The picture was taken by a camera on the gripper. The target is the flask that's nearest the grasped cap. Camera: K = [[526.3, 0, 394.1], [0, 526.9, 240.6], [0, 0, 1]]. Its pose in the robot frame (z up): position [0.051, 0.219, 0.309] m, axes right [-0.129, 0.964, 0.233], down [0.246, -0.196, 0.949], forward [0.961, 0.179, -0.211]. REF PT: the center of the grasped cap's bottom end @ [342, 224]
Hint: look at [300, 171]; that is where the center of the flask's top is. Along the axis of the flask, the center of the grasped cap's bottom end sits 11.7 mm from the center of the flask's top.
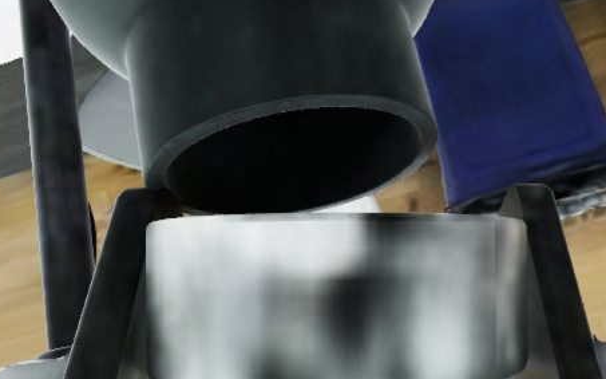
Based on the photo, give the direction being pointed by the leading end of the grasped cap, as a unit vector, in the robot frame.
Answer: [-0.23, 0.19, -0.96]
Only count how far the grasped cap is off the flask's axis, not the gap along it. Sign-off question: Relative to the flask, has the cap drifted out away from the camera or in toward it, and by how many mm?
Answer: In toward the camera, 4 mm
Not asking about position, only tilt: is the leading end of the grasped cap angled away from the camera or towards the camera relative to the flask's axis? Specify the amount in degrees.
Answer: 13° towards
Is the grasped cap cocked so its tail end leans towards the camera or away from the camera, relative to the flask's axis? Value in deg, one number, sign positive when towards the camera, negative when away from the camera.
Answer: -13
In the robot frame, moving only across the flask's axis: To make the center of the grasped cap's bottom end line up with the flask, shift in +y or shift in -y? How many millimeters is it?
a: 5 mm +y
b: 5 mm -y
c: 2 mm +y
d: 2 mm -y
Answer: b
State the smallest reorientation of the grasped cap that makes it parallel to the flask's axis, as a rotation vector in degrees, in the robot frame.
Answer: [-11, -13, 0]
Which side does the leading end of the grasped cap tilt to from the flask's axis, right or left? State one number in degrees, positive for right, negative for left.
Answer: 12
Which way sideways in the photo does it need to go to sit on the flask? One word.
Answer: left
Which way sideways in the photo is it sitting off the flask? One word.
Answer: right
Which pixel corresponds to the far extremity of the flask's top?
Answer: [312, 212]
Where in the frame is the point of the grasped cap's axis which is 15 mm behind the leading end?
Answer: [343, 319]
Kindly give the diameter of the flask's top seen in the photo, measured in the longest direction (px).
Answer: 301
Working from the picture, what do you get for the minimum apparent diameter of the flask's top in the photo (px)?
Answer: 115
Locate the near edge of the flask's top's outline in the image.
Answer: [279, 101]
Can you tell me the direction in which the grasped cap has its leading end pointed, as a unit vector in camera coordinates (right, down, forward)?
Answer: [-0.01, -1.00, 0.02]
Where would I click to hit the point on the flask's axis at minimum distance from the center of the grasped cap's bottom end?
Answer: [314, 237]
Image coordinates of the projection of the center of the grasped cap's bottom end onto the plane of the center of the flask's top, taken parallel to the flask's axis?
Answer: [327, 156]
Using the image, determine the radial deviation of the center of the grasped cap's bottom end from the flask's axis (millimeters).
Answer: 6
